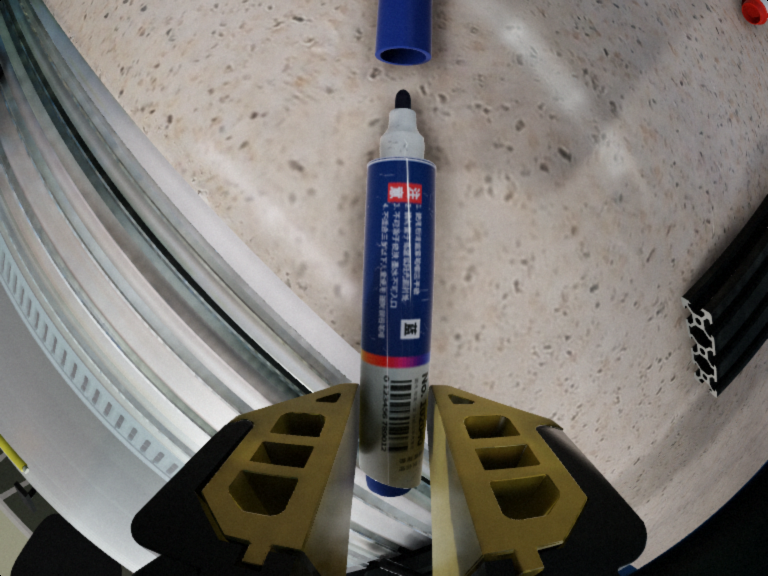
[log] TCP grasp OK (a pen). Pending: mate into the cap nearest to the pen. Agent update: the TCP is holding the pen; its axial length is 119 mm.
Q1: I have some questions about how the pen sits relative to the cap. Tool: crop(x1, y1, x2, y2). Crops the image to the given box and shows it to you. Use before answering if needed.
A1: crop(300, 20, 480, 200)
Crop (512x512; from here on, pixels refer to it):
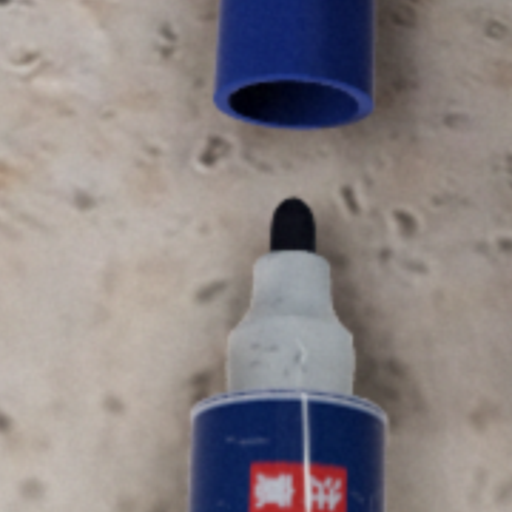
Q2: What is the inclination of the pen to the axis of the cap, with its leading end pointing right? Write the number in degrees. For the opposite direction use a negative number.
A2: -1
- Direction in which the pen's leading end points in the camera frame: [0.03, -1.00, -0.09]
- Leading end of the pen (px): [293, 199]
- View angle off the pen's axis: 61°
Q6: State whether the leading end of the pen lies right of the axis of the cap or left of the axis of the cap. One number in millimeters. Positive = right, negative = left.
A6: 0.3
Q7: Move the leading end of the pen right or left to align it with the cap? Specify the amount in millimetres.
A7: 0.3 mm left
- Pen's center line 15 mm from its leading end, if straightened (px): [287, 339]
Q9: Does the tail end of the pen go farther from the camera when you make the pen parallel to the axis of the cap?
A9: Yes
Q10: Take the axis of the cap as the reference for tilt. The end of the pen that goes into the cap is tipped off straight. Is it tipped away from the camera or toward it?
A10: away
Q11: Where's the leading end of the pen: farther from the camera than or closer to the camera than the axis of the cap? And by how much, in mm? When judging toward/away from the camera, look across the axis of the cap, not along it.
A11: 5.1 mm farther
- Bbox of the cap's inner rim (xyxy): [229, 81, 358, 125]
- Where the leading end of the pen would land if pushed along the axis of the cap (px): [296, 122]
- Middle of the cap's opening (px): [293, 104]
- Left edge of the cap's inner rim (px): [228, 103]
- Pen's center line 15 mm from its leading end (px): [291, 330]
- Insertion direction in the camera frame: [0.04, -0.95, -0.32]
